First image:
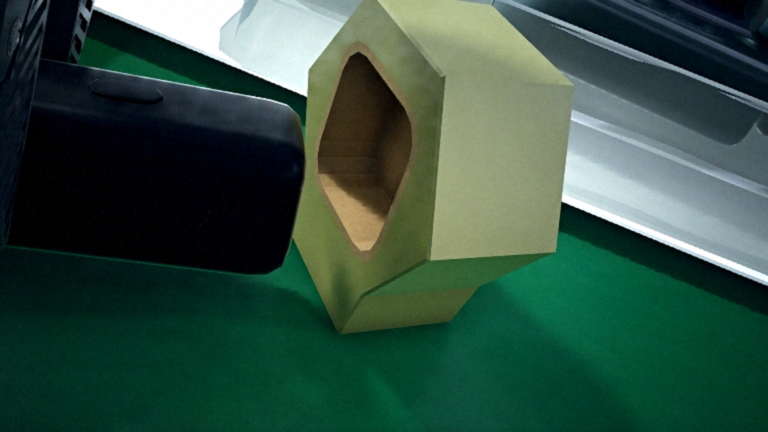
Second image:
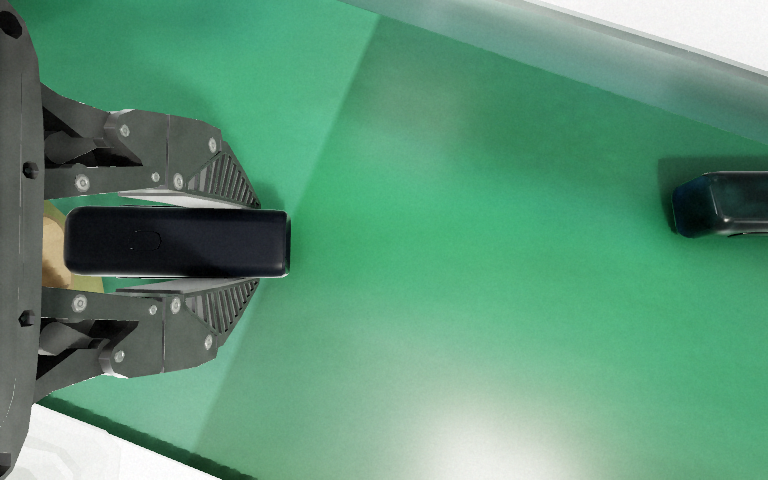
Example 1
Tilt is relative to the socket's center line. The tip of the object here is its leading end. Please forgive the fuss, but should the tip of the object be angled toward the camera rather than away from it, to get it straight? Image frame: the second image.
Yes
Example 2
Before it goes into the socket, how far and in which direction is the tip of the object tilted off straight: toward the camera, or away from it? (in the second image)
5° away from the camera
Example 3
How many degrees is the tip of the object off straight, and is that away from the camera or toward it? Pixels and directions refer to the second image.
5°, away from the camera
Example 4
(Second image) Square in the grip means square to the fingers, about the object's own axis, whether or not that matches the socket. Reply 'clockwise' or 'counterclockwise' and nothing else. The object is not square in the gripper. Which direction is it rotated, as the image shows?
clockwise
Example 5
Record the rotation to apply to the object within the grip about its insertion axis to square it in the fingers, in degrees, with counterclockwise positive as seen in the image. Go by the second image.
+3°
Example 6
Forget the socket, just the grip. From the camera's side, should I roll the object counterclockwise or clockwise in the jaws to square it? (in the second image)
counterclockwise
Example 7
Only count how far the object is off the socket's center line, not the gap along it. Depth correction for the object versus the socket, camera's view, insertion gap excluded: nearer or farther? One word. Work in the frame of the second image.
nearer
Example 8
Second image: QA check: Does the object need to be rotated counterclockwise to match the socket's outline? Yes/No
No
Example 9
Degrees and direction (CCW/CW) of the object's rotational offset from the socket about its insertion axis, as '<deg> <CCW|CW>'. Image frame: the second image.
9 CCW
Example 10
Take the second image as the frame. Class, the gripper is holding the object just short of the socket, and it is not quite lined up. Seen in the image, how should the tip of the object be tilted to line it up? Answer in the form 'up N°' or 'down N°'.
down 17°
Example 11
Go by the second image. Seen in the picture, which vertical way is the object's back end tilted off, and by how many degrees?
Down, 17°
